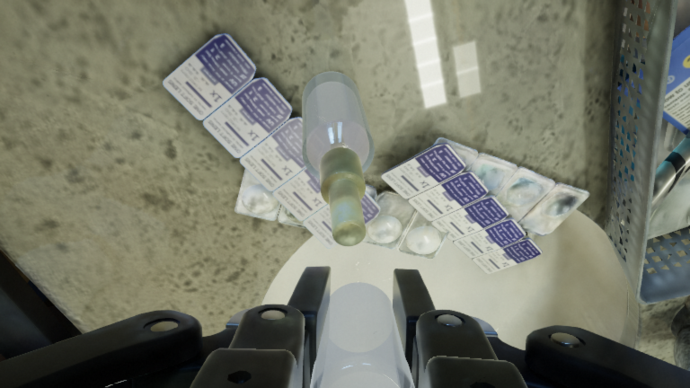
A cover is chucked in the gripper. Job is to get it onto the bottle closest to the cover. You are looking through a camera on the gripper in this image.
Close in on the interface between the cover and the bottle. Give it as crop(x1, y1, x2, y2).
crop(190, 148, 430, 388)
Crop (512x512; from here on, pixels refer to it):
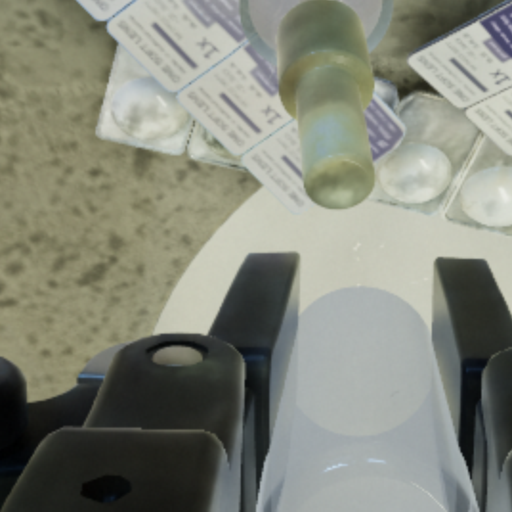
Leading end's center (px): (359, 361)
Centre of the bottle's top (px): (340, 185)
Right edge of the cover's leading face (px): (435, 352)
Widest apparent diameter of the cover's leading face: 153 px
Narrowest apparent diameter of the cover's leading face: 149 px
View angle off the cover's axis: 17 degrees
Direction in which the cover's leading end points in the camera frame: [0.02, -0.03, 1.00]
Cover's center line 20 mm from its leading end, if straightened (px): (375, 489)
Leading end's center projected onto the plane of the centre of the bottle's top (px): (340, 209)
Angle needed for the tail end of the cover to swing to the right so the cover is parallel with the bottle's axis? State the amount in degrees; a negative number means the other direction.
1
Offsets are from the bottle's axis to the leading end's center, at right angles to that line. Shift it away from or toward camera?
Toward
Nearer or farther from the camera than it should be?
farther
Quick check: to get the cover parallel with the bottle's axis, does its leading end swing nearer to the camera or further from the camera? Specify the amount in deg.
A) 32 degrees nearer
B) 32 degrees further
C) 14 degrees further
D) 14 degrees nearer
A
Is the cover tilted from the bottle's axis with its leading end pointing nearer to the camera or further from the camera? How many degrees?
32 degrees further
